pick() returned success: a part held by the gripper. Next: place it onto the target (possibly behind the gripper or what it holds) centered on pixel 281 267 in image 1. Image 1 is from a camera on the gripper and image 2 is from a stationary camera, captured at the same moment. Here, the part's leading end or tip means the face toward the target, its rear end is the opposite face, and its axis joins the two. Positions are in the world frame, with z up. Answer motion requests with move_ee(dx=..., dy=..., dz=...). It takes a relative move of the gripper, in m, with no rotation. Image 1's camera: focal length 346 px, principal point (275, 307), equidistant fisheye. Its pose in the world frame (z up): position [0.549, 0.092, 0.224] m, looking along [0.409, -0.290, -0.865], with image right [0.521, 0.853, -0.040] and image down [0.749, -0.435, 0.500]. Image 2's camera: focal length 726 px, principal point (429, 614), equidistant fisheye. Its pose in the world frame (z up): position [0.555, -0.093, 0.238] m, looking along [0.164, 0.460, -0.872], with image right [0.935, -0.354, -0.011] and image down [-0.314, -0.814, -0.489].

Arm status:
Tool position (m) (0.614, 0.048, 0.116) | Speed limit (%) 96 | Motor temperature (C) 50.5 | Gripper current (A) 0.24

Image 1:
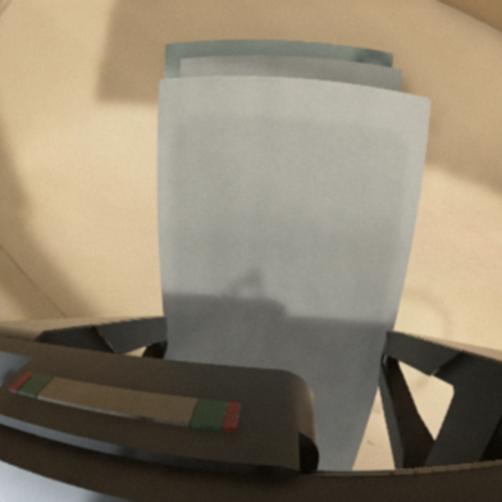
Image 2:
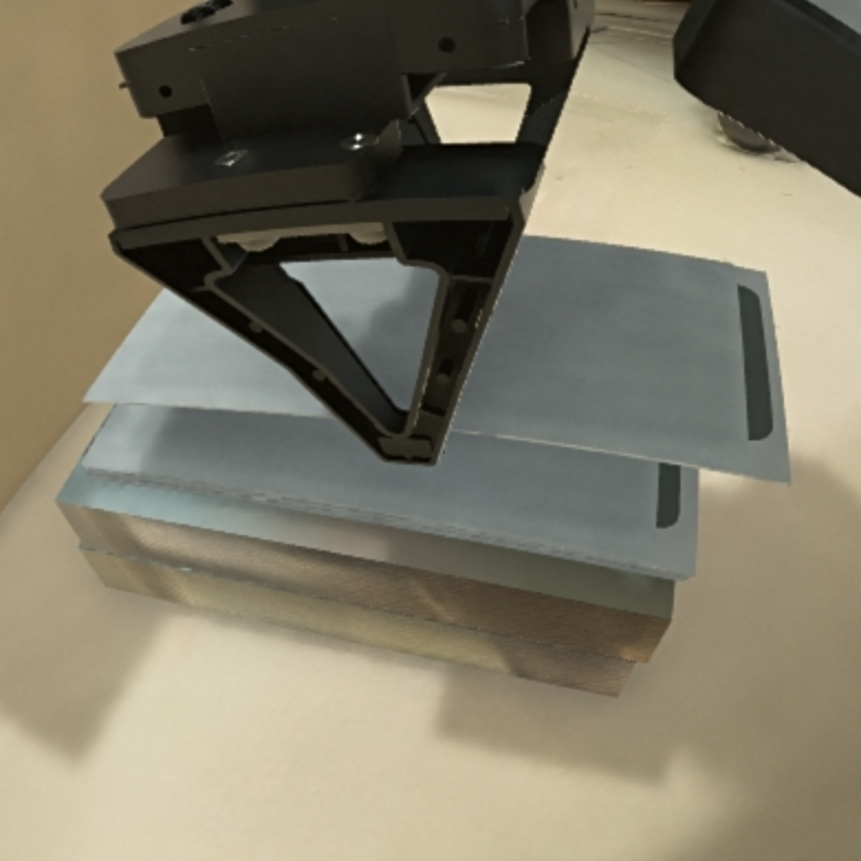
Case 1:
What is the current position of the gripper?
(0.614, 0.048, 0.116)

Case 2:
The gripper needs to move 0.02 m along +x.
move_ee(dx=0.020, dy=0.000, dz=0.000)
